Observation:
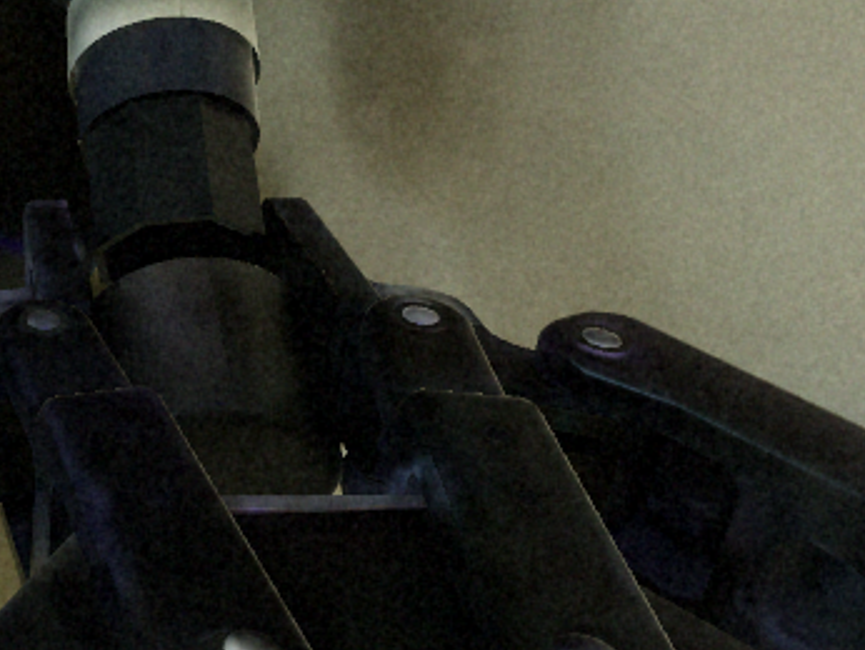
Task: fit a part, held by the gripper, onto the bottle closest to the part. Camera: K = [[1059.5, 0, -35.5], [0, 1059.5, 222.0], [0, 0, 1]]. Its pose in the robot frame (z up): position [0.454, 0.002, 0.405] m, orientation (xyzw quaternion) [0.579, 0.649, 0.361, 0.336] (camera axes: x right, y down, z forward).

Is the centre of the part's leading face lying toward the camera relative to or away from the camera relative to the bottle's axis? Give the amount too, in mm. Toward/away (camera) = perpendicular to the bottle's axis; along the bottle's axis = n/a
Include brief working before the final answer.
Leading end at (187, 333), bottle at (179, 260)
Gap along the axis ≈ 12.6 mm
Pushed straight on, it lands at (179, 257)
Its miss has a component of 3.1 px toward the camera
Scale that way ≈ 3.18 px/mm
Offset = 3.1 / 3.18 = 1.0 mm
=> toward, 1.0 mm
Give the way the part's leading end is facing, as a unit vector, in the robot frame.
[0.27, 0.02, -0.96]
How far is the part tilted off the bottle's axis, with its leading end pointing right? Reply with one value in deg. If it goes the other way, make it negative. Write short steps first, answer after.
Leading end at (187, 333)
20 mm back along its center line: (209, 451)
If it were straight, that would be at (200, 469)
The difference has a component of 10.3 px right
At about 7.71 px/mm, that's 10.3 / 7.71 = 1.3 mm
Its rear end leans asin(1.3 / 20) = 4° that way, so its leading end points left
=> -4
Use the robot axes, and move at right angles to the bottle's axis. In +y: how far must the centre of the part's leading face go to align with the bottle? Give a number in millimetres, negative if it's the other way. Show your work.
Move right ≈ 0.0 mm, along [-0.32, 0.95, 0.00]
Move away from the camera ≈ 1.0 mm, along [0.95, 0.32, 0.00]
y: 0.0 × 0.95 + 1.0 × 0.32 = 0.3 mm
=> 0.3
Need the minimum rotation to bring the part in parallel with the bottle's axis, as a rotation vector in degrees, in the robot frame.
[-1, 15, 0]
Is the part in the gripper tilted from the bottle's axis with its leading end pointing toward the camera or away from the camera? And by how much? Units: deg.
away, 15°
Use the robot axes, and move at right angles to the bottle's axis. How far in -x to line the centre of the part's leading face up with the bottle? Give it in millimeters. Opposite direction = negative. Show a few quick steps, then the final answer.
Move right ≈ 0.0 mm, along [-0.32, 0.95, 0.00]
Move away from the camera ≈ 1.0 mm, along [0.95, 0.32, 0.00]
x: 0.0 × -0.32 + 1.0 × 0.95 = 1.0 mm
=> -1.0
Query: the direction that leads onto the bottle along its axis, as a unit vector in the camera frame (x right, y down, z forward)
[0.02, -0.86, 0.51]
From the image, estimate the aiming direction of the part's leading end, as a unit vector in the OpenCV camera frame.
[0.01, -0.69, 0.72]
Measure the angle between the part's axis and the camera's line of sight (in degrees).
51°
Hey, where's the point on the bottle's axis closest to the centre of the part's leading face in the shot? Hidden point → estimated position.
(187, 336)
